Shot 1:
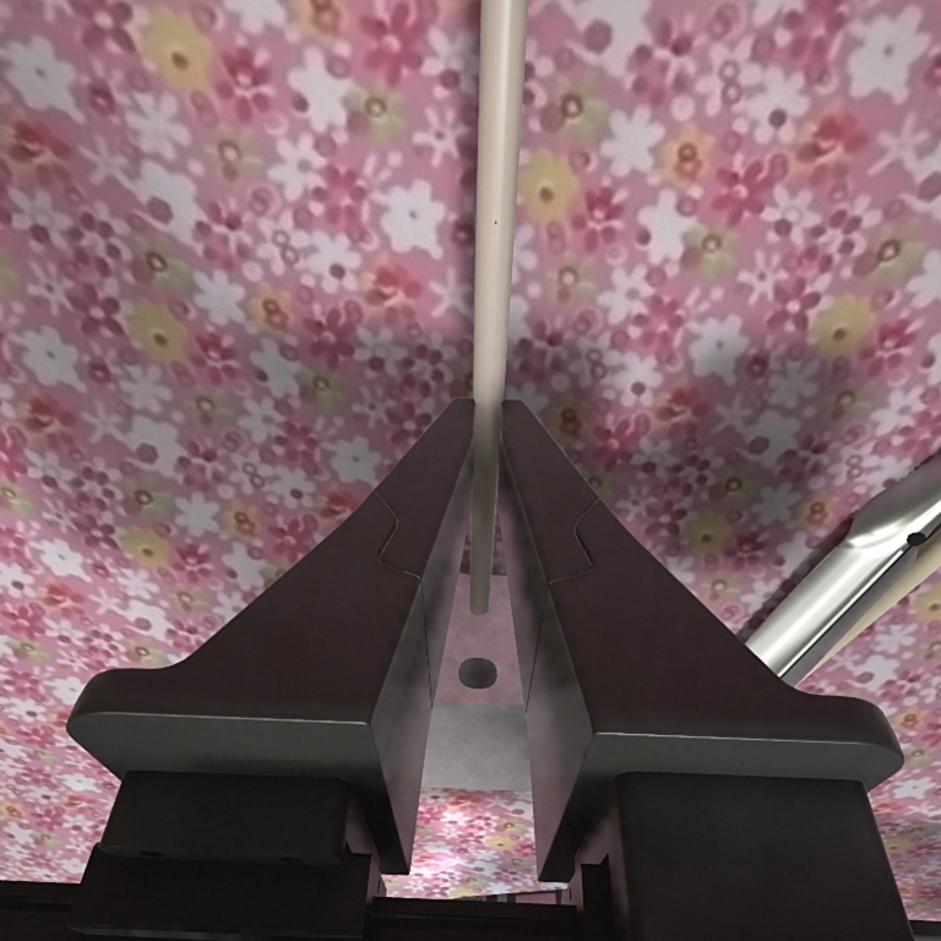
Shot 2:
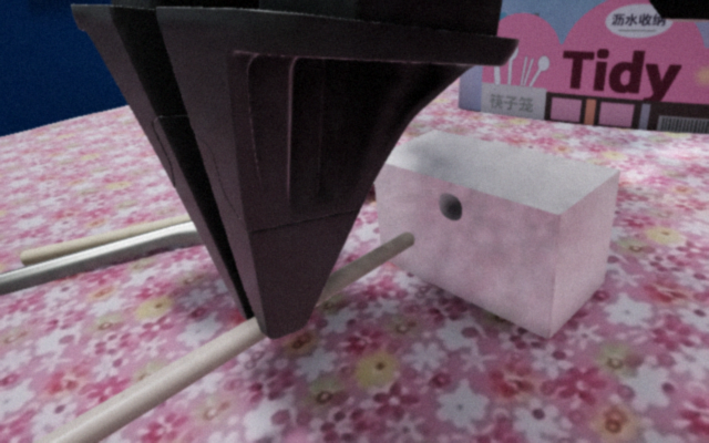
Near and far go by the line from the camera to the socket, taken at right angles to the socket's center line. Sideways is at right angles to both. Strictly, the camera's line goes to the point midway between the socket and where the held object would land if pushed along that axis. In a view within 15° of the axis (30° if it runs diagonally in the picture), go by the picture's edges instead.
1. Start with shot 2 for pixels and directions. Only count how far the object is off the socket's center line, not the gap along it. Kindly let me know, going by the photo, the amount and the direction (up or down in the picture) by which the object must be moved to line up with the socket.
Up, 1.8 mm

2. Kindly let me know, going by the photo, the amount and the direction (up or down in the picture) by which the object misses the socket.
Down, 1.8 mm

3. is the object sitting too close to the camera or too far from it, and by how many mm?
too far from the camera, 1.2 mm
